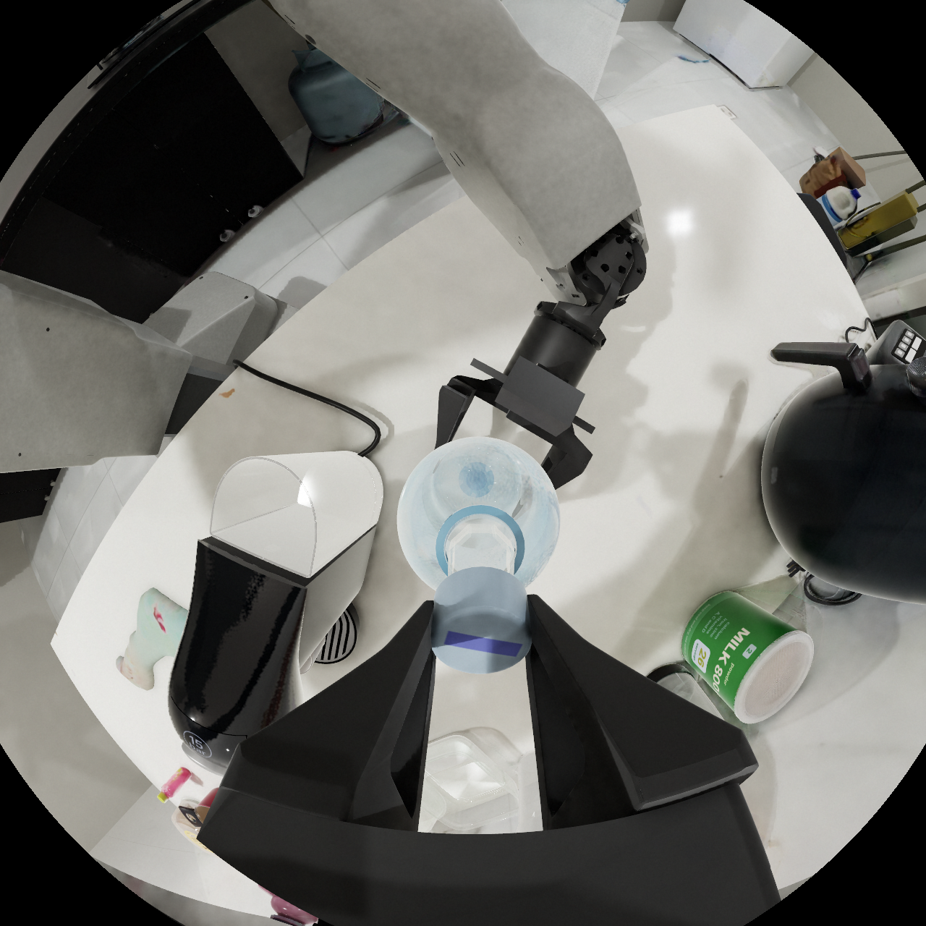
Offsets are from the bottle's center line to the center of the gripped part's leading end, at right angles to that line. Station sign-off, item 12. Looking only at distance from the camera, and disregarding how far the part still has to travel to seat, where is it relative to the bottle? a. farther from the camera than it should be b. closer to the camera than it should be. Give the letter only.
a
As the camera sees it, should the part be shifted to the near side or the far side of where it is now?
the near side
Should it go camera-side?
Yes.
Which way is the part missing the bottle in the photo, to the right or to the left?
It's missing it to the left.
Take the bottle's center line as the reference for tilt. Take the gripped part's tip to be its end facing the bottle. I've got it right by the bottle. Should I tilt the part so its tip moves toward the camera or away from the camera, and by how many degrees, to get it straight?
Tip away from the camera, 17°
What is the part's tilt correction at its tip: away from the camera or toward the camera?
The tip needs 17° away from the camera.
